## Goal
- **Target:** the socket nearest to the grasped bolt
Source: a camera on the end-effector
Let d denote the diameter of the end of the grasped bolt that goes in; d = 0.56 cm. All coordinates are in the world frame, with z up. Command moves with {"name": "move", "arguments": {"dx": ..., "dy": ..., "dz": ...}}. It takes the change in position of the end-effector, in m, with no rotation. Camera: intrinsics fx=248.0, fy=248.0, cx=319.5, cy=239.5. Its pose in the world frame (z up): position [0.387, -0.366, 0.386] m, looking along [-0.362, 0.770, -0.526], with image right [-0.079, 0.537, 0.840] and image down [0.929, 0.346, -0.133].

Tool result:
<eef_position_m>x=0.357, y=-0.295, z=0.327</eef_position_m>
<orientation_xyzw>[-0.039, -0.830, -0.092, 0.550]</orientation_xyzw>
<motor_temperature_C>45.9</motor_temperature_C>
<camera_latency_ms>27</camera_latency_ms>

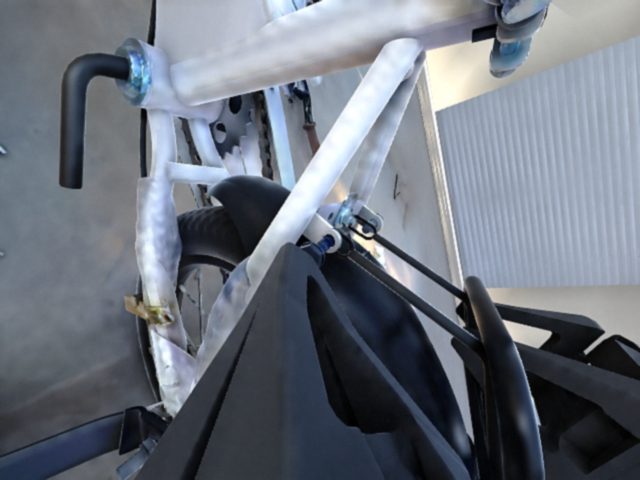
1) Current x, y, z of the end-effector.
x=0.357, y=-0.295, z=0.327
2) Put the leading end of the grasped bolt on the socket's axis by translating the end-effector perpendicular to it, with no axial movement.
{"name": "move", "arguments": {"dx": 0.000, "dy": 0.000, "dz": 0.000}}
